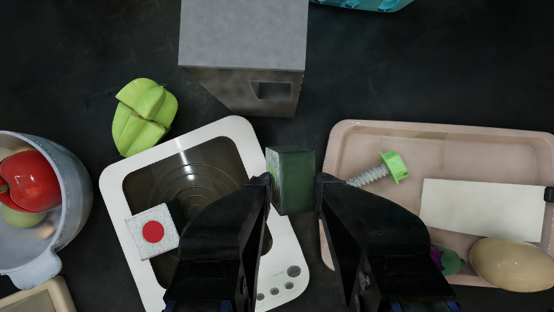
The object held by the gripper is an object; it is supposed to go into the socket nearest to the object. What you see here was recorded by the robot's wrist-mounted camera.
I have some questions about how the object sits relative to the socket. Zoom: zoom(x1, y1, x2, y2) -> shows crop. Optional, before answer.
zoom(150, 30, 360, 240)
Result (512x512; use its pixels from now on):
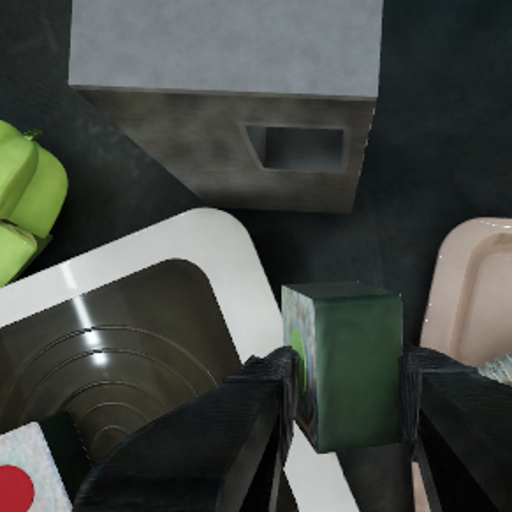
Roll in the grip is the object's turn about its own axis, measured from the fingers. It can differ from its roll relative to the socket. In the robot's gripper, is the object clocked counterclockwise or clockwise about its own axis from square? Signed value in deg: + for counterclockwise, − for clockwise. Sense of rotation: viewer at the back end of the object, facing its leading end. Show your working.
Across its leading end, its midline runs from x=295, y=291 to x=374, y=286
Square in the fingers, that would run from x=294, y=289 to x=376, y=287
So it's rolled about 15° clockwise
Answer: -15
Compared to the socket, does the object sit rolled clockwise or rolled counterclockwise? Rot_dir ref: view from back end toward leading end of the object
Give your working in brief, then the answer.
Across its leading end, its midline runs from x=295, y=291 to x=374, y=286
Matched to the socket, that would run from x=294, y=289 to x=376, y=287
So it's rolled about 16° clockwise
Answer: Clockwise
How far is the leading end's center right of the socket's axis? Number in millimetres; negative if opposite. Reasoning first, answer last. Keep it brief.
Leading end at x=335, y=288, socket at x=298, y=151
Gap along the axis ≈ 35.4 mm
Pushed straight in, it lands at x=342, y=153
Its miss has a component of 44.0 px right
Scale that way ≈ 3.8 px/mm
Offset = 44.0 / 3.8 = 11.6 mm
Answer: +11.6
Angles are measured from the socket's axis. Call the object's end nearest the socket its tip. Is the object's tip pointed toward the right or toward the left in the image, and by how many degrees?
Toward the left, 5°
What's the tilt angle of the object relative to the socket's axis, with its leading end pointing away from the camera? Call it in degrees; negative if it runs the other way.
-9
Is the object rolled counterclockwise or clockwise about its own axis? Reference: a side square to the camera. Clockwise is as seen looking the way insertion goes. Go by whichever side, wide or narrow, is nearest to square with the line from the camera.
Clockwise
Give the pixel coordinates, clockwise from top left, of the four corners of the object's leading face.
x=281, y=284, x=351, y=280, x=402, y=294, x=313, y=299
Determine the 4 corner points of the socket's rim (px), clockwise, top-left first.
x=243, y=125, x=345, y=129, x=341, y=171, x=263, y=168
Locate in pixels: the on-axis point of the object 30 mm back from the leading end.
x=338, y=399
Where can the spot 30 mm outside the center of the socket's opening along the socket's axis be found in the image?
x=292, y=265
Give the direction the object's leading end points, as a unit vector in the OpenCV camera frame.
[-0.03, -0.99, -0.15]
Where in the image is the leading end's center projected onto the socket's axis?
x=291, y=286
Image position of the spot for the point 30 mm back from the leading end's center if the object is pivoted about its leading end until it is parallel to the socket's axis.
x=329, y=403
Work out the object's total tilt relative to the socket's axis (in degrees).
10 degrees
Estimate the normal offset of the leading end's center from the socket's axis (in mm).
11.6 mm
